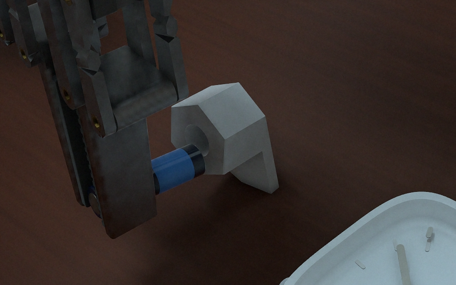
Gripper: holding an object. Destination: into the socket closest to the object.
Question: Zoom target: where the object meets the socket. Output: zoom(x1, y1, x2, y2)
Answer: zoom(130, 90, 250, 210)
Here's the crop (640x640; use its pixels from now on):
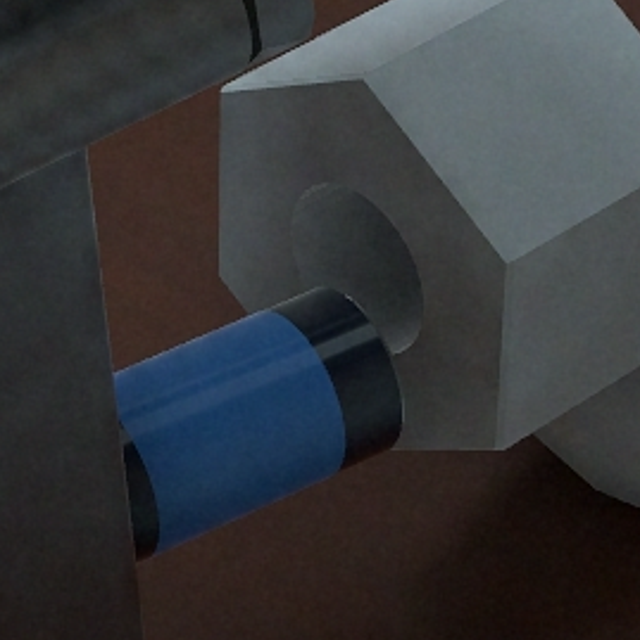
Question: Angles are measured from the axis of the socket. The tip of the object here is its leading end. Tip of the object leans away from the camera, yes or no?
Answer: No
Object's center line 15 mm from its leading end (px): [212, 430]
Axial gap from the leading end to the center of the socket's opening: 8 mm
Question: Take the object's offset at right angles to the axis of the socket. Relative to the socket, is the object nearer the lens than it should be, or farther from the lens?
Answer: Nearer
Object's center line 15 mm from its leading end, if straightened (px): [233, 441]
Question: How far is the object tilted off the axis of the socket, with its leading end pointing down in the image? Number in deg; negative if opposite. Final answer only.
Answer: 6
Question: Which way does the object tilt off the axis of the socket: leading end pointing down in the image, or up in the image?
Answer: Down
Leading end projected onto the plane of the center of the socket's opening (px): [442, 319]
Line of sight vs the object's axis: 63 degrees
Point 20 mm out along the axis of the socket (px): [175, 371]
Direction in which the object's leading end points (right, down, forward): [0.80, -0.35, 0.48]
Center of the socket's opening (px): [356, 269]
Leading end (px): [371, 360]
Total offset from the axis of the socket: 10 mm
